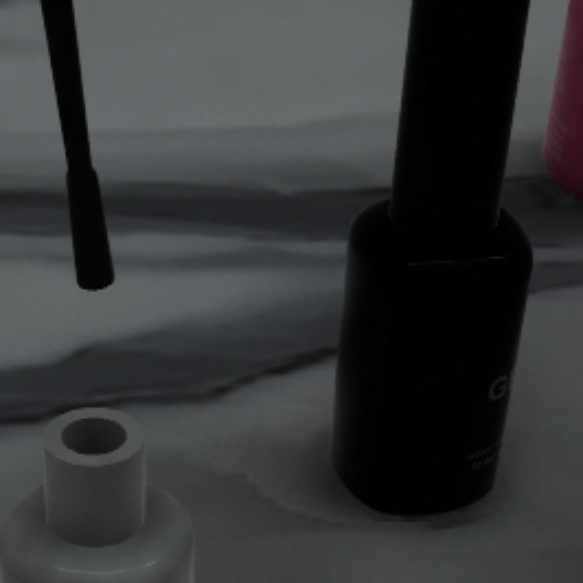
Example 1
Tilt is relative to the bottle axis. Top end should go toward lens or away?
away
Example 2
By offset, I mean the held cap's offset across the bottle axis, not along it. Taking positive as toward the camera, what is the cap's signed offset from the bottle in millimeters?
-2.0 mm
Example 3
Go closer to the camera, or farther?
Closer.
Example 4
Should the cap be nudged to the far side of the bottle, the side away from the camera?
No
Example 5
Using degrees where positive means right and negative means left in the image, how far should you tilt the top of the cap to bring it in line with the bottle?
6°
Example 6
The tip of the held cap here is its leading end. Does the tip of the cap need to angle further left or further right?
Further left
